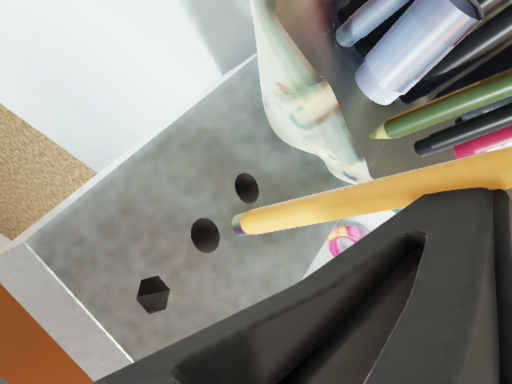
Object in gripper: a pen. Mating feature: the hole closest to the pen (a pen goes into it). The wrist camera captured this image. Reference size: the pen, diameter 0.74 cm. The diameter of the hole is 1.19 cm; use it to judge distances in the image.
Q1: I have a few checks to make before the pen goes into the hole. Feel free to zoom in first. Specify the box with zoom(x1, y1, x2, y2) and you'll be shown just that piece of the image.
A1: zoom(140, 130, 330, 320)
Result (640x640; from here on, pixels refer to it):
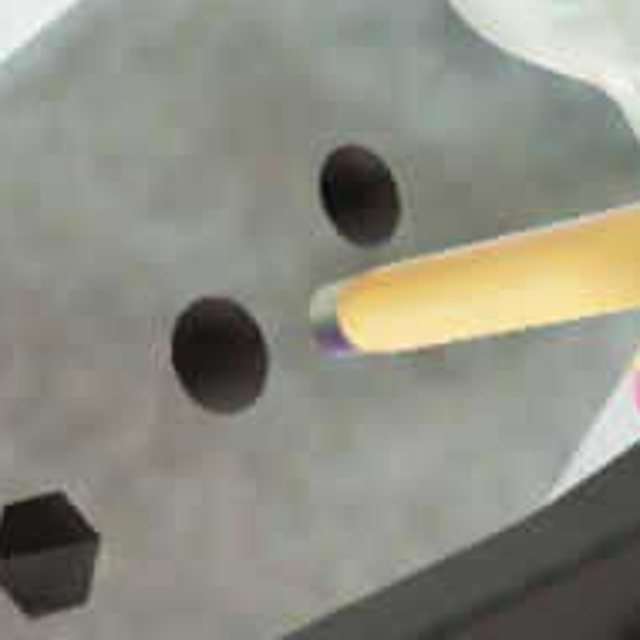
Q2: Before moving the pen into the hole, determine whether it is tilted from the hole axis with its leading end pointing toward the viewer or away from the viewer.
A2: away
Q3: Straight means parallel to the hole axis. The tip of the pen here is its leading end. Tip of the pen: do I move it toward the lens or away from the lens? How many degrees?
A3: Toward the lens, 5°
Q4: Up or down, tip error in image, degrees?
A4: Up 4°
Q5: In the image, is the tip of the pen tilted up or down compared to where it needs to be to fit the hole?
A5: up
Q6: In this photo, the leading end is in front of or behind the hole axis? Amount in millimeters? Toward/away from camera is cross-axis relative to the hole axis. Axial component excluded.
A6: in front, 1 mm
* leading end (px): [329, 321]
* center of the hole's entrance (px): [221, 355]
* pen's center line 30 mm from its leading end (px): [560, 272]
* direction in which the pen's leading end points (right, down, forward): [-0.63, 0.18, 0.76]
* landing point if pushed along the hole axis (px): [215, 358]
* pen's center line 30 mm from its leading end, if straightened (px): [572, 242]
